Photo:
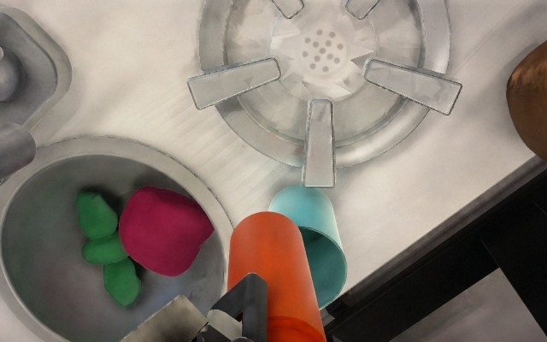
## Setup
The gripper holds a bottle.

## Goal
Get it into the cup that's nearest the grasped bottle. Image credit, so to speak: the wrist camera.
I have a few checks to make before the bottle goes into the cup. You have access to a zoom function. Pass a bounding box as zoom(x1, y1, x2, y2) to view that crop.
zoom(130, 22, 450, 342)
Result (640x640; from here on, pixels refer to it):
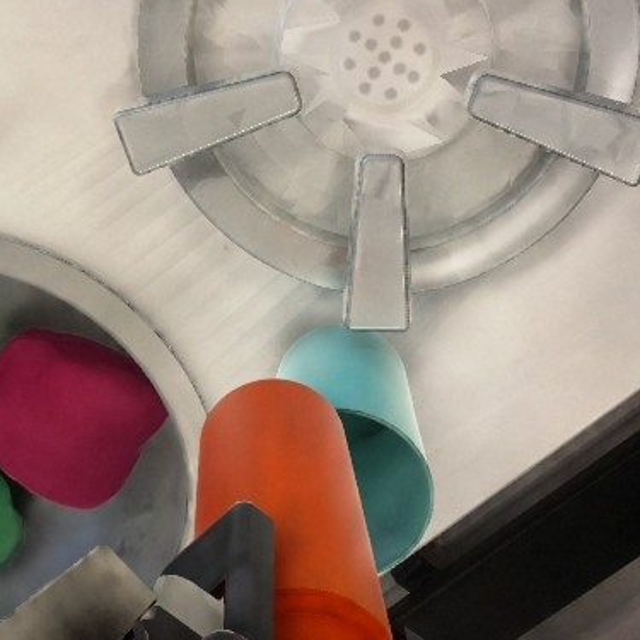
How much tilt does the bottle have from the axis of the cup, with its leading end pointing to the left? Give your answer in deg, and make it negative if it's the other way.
7
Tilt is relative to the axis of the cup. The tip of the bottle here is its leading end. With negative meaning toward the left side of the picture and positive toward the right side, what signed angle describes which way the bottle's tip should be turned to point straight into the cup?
+7°
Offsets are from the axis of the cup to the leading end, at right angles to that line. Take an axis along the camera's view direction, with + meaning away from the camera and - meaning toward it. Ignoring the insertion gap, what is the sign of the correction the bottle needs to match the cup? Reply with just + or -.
+
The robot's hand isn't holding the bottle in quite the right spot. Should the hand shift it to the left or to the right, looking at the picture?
It should shift it to the right.
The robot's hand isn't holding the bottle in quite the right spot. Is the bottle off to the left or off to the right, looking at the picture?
It's off to the left.
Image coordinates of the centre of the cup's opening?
[336, 497]
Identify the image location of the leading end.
[272, 443]
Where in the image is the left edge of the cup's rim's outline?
[243, 487]
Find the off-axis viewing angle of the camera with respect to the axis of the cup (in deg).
30
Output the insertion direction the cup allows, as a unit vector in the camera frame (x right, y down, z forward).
[0.07, -0.33, 0.94]
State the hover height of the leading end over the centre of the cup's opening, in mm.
6.0
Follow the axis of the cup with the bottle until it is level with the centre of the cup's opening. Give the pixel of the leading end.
[274, 431]
